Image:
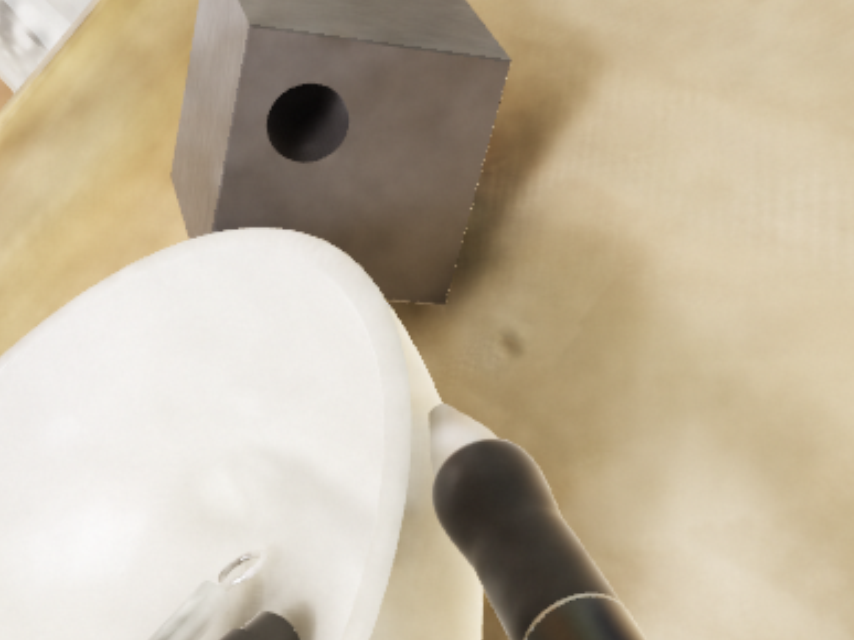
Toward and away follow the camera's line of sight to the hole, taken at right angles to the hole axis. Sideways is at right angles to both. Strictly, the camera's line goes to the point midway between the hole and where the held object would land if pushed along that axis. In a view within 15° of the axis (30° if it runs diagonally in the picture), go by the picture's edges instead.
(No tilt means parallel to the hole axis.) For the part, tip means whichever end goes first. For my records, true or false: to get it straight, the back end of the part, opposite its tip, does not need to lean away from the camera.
False
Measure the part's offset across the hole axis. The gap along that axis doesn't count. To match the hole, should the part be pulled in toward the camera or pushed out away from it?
Pushed out
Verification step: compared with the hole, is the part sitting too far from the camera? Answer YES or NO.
NO
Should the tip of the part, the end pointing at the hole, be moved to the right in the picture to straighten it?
Yes
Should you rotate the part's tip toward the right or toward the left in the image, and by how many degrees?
Toward the right, 3°
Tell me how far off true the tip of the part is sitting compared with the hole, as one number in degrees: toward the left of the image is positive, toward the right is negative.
3°
